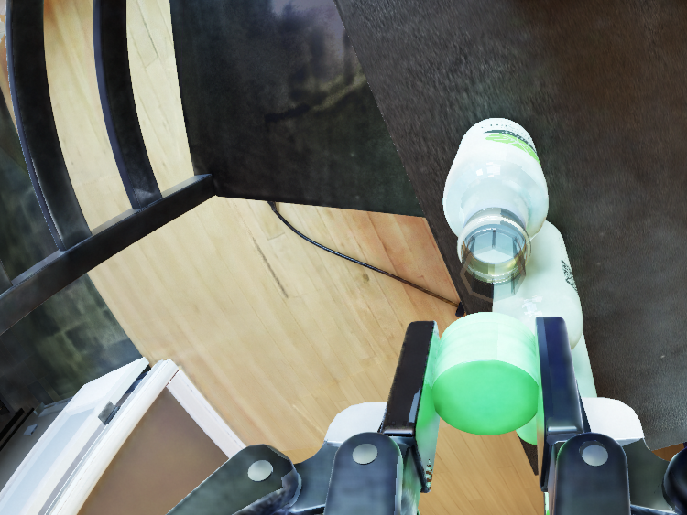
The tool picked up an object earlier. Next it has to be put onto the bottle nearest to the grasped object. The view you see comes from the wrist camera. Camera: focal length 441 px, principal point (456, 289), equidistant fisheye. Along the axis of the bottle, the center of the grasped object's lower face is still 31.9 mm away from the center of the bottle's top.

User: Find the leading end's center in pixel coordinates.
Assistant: (488, 352)
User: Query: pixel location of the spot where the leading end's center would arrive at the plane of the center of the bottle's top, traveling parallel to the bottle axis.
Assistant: (491, 287)
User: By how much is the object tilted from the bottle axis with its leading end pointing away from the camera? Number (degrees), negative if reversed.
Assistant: -1
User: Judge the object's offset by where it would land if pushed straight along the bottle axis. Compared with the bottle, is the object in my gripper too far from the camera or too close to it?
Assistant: It's too far from the camera.
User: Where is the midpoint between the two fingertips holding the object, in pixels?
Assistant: (487, 350)
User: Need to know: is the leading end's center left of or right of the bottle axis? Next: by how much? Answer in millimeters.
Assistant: left, 0.2 mm
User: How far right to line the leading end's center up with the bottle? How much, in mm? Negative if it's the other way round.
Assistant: 0.2
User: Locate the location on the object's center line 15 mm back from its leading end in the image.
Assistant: (486, 393)
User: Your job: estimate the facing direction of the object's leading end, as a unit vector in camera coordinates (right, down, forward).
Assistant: [0.09, -0.53, 0.84]
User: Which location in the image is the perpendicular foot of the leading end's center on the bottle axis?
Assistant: (489, 337)
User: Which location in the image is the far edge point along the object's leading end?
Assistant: (486, 387)
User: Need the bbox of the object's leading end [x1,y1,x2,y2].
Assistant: [438, 310, 538, 387]
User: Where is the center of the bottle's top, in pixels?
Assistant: (492, 274)
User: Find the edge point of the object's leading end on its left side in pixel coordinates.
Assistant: (438, 349)
